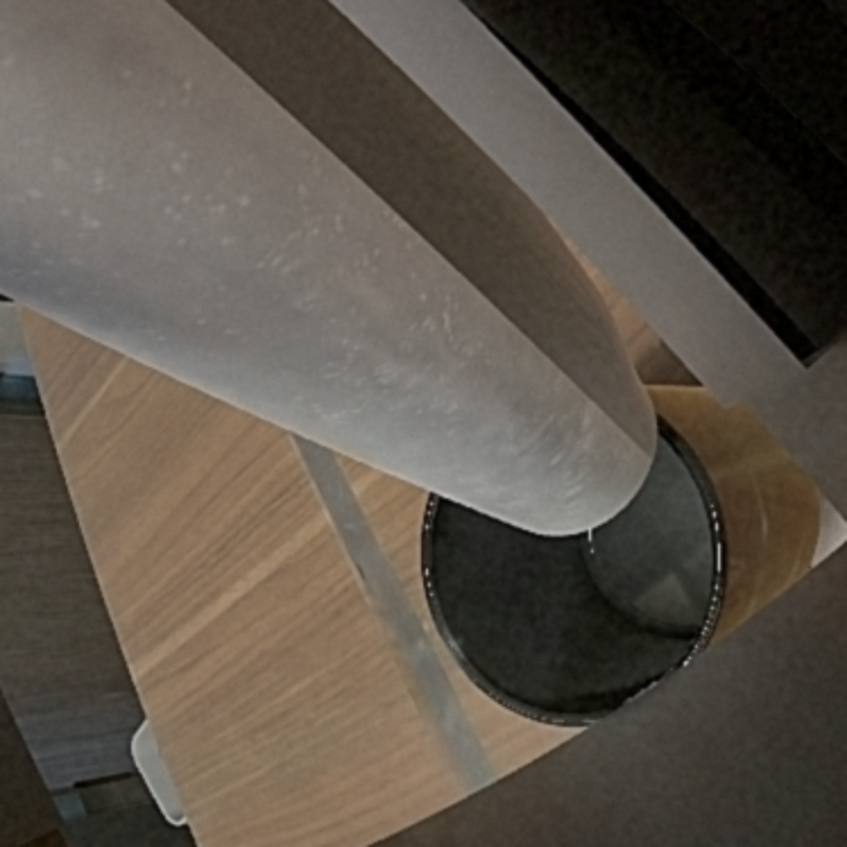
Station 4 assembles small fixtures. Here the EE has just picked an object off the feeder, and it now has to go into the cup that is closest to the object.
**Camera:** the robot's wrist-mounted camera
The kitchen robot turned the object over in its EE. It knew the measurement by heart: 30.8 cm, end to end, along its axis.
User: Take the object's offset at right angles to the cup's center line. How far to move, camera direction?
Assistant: 15.2 mm away from the camera.
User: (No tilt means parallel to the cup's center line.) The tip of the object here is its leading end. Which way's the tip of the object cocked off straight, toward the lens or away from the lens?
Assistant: Away
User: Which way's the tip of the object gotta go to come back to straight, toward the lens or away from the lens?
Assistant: Toward
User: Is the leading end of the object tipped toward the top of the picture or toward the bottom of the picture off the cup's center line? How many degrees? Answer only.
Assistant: Down, 12°
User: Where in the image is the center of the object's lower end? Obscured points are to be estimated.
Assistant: [564, 440]
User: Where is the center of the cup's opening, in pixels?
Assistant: [557, 559]
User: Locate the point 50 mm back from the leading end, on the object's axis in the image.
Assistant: [488, 382]
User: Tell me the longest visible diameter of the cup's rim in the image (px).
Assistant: 322 px
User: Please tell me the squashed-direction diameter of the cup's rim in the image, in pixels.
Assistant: 283 px
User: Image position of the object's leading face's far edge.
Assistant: [476, 453]
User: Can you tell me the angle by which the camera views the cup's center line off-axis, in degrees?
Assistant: 31°
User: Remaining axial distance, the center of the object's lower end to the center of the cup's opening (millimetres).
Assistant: 14.3 mm
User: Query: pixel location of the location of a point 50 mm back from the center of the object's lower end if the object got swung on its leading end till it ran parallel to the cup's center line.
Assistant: [438, 447]
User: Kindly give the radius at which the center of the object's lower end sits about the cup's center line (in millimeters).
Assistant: 32.7 mm
